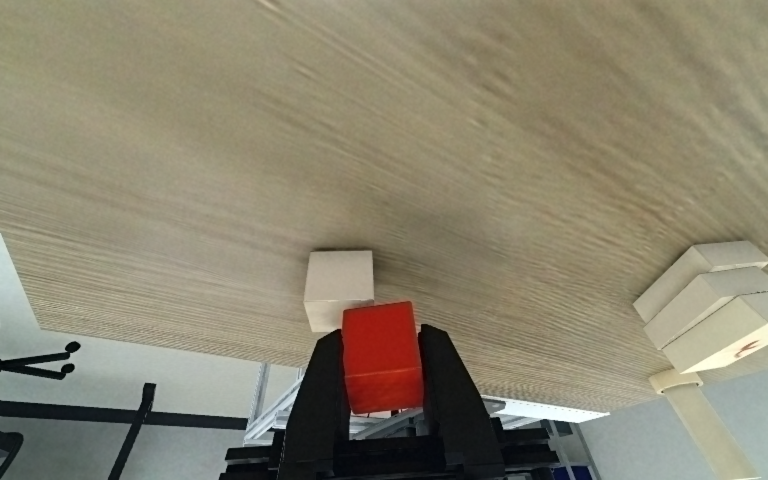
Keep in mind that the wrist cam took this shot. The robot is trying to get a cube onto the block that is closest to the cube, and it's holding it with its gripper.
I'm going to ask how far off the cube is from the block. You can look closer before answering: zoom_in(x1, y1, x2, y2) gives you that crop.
zoom_in(210, 170, 510, 470)
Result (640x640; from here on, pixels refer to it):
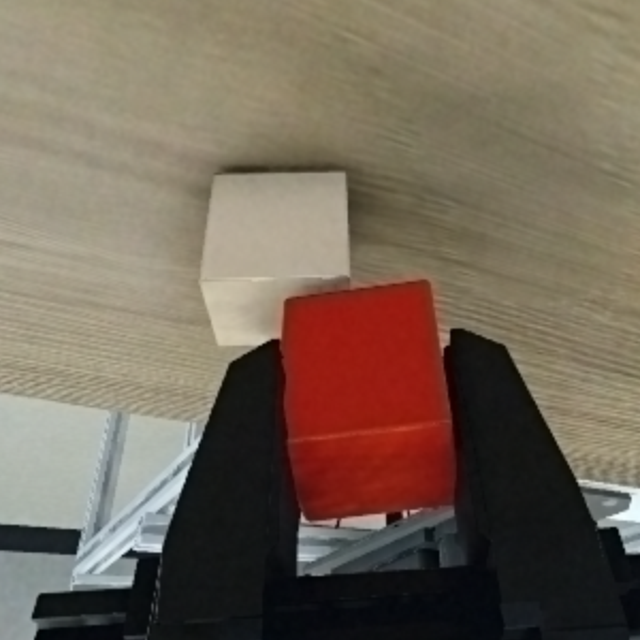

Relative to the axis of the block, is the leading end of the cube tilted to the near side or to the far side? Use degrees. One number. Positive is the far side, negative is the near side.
+11

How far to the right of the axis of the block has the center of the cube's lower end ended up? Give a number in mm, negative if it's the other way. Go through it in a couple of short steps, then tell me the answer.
Leading end at (366, 332), block at (279, 314)
Gap along the axis ≈ 5.3 mm
Pushed straight on, it lands at (365, 309)
Its miss has a component of 85.2 px right
Scale that way ≈ 4.66 px/mm
Offset = 85.2 / 4.66 = 18.3 mm
Final answer: +18.3

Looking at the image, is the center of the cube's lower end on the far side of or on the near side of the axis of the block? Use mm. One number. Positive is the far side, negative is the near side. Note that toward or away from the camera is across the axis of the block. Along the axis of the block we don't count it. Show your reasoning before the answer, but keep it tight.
Leading end at (366, 332), block at (279, 314)
Gap along the axis ≈ 5.3 mm
Pushed straight on, it lands at (365, 309)
Its miss has a component of 3.2 px to the near side
Scale that way ≈ 2.3 px/mm
Offset = 3.2 / 2.3 = 1.4 mm
Final answer: -1.4

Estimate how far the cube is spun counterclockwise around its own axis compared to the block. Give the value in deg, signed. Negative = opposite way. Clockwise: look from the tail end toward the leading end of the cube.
+10

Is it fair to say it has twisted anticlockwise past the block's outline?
Yes

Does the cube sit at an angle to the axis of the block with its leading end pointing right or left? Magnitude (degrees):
Right, 1 degree

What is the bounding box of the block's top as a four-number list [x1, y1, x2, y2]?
[197, 277, 351, 347]

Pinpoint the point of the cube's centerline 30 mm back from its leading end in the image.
(373, 474)

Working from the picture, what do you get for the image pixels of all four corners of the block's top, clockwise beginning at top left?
(197, 281), (351, 277), (350, 342), (217, 347)

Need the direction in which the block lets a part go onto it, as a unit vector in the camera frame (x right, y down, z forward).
[-0.05, -0.73, 0.68]

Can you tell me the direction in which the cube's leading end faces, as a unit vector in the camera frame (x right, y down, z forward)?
[-0.04, -0.60, 0.80]
